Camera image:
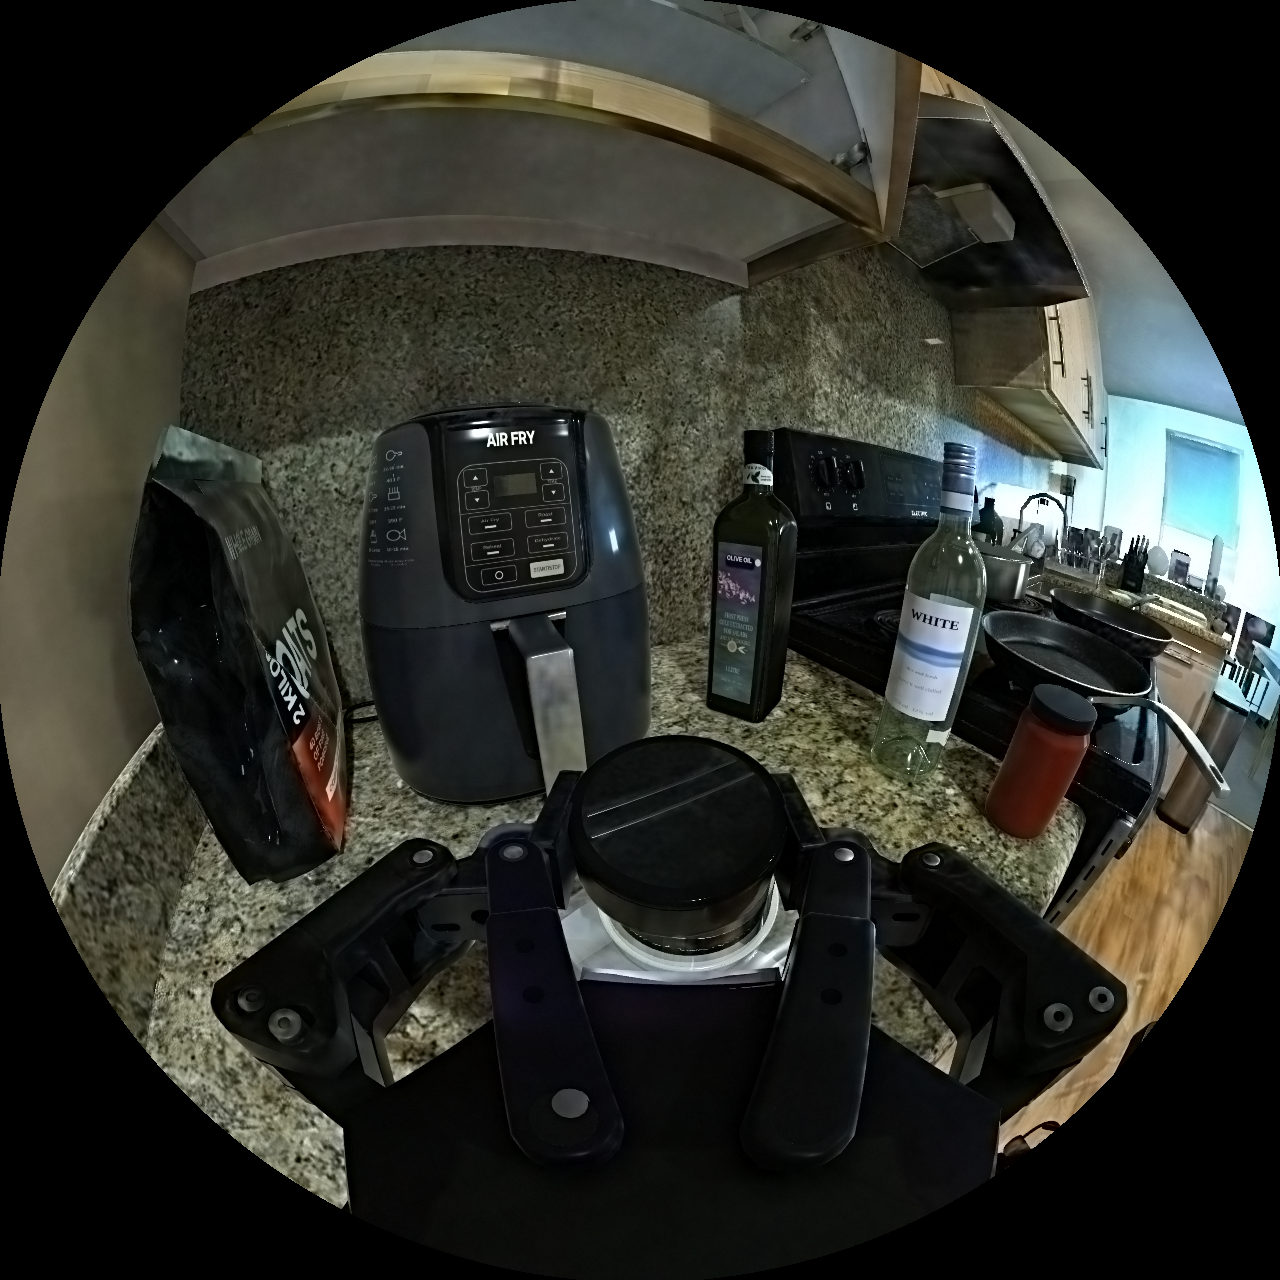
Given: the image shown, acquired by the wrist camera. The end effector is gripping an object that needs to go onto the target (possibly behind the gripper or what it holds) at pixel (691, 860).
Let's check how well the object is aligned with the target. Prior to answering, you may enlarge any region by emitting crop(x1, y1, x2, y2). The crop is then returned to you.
crop(530, 610, 920, 1000)
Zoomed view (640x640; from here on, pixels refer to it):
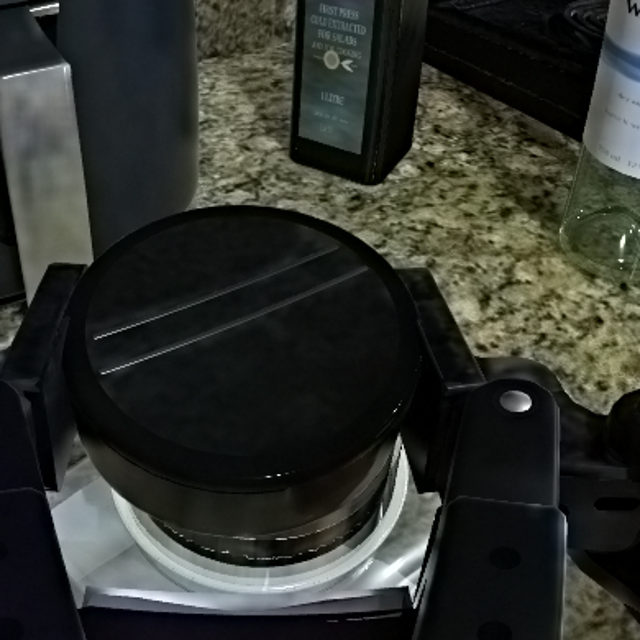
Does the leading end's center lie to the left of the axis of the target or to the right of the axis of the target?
Left
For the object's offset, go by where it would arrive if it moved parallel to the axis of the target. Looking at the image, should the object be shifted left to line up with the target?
No
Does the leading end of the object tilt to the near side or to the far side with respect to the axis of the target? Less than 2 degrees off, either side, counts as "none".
Far side
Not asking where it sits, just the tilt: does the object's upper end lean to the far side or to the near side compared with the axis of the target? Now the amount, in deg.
7 degrees to the near side
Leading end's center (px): [238, 391]
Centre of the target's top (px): [265, 411]
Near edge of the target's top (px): [257, 529]
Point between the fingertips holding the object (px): [238, 302]
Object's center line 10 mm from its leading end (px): [240, 357]
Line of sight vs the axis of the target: 40 degrees
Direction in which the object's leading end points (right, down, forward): [0.02, 0.87, 0.49]
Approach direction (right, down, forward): [0.02, 0.93, 0.37]
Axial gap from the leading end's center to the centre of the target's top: 5.4 mm
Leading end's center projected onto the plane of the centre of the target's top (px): [237, 412]
